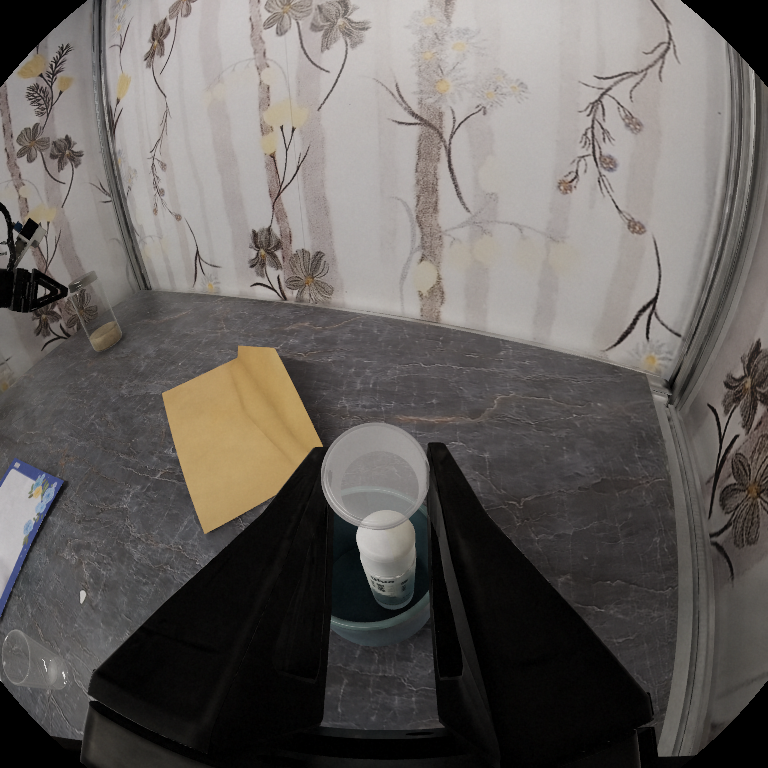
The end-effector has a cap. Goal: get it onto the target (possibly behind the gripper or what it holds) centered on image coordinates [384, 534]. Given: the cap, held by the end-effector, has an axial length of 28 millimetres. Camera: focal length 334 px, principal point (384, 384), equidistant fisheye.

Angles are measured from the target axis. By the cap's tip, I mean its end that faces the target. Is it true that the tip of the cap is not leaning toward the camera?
Yes
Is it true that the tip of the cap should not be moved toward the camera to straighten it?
No
